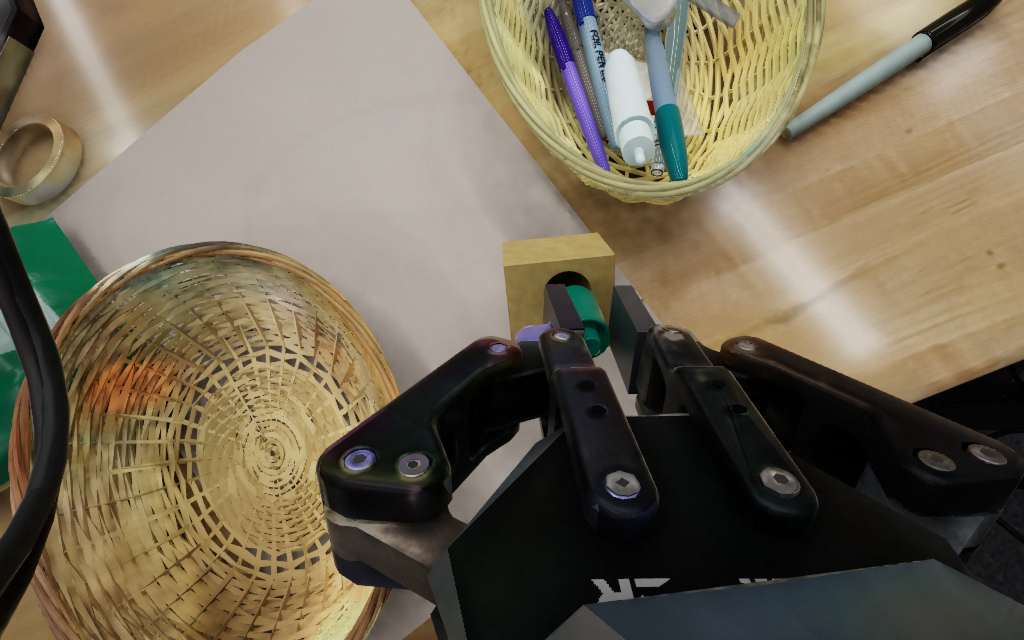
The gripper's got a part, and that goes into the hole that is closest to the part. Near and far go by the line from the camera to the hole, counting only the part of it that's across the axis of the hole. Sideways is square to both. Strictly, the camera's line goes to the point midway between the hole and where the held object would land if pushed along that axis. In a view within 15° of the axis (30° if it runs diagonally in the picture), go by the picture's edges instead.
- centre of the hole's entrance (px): [567, 294]
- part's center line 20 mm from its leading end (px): [582, 327]
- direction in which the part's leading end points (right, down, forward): [-0.04, -0.41, 0.91]
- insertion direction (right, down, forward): [-0.03, -0.42, 0.91]
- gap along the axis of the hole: 0.3 mm
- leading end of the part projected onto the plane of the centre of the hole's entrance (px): [573, 306]
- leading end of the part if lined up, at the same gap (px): [567, 294]
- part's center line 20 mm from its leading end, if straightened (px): [581, 327]
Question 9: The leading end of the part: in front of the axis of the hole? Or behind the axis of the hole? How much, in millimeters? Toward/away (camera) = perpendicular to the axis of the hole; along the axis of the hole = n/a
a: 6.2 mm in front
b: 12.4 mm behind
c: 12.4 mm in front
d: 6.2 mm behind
d
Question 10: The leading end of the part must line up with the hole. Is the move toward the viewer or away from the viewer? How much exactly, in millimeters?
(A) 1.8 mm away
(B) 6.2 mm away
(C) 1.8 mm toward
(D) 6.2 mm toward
D
